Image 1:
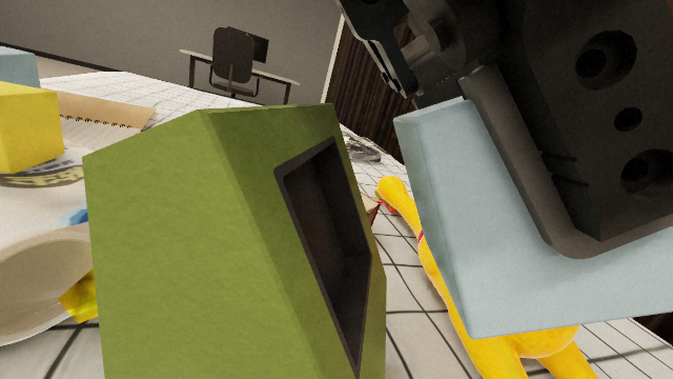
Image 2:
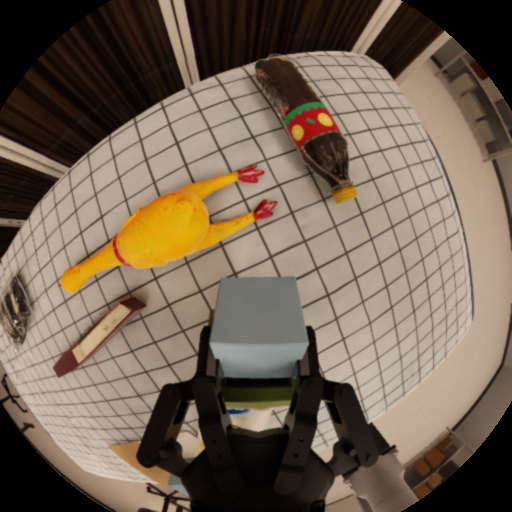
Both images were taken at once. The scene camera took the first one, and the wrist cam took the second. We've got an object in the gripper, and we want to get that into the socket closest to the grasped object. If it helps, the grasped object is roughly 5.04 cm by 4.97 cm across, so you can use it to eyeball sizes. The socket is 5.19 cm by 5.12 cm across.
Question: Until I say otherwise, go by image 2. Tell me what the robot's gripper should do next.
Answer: Tilt the object's back end 4° right, pivoting on its leading end. Shift the object 3.5 mm to the far side. Then slide it straight in.
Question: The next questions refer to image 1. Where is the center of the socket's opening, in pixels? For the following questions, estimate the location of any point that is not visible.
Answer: (343, 231)
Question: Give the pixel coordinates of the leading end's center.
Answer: (421, 203)
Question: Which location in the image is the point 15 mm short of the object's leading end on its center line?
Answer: (476, 189)
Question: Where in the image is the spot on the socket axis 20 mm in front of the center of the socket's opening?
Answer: (407, 218)
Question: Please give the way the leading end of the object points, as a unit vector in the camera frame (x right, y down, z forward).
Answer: [-0.94, 0.27, 0.20]
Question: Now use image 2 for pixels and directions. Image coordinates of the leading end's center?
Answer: (257, 347)
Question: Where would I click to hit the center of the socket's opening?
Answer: (256, 357)
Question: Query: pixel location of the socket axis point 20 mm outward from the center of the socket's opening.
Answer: (258, 347)
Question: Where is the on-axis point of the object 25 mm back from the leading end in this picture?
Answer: (258, 330)
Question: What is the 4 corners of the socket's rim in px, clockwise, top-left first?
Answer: (227, 332), (282, 332), (289, 384), (224, 385)
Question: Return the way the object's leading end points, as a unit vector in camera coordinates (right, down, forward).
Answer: [0.00, 0.80, 0.60]
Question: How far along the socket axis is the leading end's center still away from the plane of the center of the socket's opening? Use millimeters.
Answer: 24.9 mm
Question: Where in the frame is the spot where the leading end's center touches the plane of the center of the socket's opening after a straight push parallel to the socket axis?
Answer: (255, 361)
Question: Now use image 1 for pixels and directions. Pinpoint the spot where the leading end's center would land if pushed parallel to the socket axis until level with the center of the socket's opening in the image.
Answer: (340, 220)
